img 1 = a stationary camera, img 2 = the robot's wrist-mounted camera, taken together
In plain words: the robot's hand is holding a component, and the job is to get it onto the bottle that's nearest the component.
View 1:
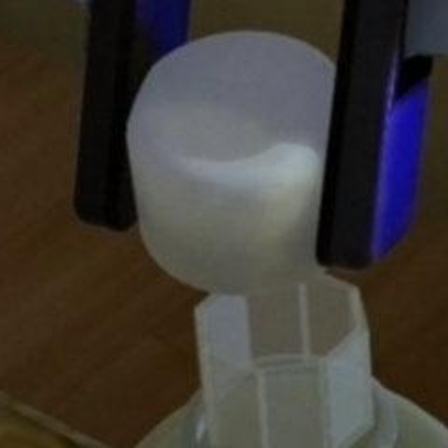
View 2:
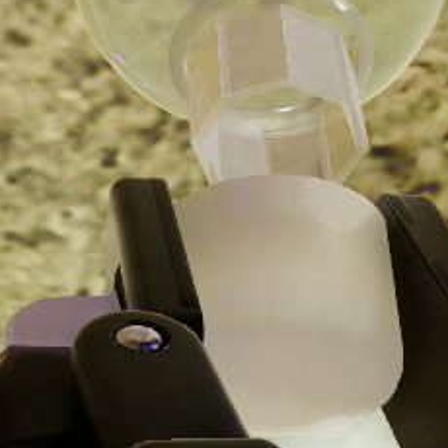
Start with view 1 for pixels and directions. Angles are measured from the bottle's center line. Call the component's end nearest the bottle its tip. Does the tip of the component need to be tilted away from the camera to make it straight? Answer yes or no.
no
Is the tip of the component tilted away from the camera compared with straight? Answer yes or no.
yes
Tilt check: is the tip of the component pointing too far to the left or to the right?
right
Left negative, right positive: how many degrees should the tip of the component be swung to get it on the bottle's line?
-3°
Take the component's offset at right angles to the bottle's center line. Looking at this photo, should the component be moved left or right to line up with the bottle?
It should be moved right.
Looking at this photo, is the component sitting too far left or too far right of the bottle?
It's sitting too far left.
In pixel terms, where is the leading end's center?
[252, 211]
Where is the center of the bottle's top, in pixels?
[281, 318]
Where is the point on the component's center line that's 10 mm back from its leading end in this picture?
[244, 155]
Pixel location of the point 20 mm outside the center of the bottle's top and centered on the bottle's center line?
[272, 189]
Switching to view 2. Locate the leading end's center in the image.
[268, 240]
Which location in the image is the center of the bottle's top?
[279, 145]
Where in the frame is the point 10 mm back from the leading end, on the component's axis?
[274, 314]
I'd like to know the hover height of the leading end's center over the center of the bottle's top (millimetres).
16.7
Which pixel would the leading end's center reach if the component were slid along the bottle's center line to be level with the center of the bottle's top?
[258, 147]
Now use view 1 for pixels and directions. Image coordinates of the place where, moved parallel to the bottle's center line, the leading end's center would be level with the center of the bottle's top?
[259, 317]
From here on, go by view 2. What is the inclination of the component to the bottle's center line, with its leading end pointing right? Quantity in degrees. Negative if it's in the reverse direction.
+1
